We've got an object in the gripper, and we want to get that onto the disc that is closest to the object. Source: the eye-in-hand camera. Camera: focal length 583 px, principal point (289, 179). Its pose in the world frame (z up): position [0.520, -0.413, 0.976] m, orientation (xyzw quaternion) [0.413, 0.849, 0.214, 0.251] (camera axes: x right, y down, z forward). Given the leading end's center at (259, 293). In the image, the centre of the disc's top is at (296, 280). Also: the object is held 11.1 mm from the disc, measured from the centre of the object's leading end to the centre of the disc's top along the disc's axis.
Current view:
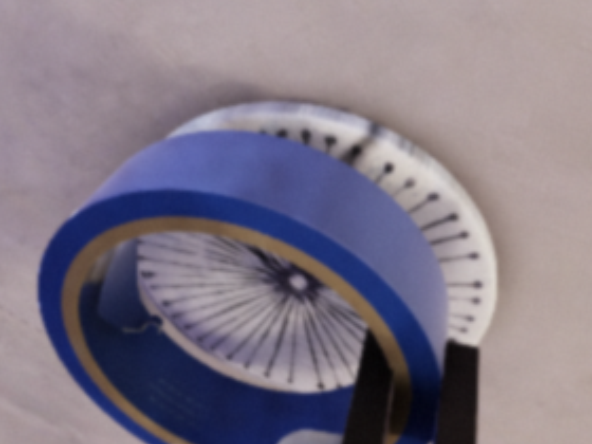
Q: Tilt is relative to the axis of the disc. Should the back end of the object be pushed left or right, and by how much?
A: Right, 2°

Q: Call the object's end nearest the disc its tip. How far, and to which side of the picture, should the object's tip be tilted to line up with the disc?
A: 2° to the left

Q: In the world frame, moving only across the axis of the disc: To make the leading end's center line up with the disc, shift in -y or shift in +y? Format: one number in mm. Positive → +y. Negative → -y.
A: 8.4

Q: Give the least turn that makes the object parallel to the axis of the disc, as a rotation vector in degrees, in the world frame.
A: [-3, 2, 0]

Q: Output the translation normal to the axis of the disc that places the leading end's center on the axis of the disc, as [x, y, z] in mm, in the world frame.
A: [-0.3, 8.4, 0.0]

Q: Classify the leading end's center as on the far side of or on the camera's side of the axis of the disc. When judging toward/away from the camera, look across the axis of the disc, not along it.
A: Camera's side

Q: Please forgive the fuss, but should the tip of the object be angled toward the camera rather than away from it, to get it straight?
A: Yes

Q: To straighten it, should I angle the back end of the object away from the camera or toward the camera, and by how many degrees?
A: Away from the camera, 3 degrees
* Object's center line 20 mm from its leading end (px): (232, 352)
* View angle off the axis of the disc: 47°
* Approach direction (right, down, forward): [0.25, -0.57, 0.78]
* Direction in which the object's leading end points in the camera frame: [0.27, -0.52, 0.81]
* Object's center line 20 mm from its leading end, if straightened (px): (234, 356)
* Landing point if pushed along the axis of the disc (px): (271, 264)
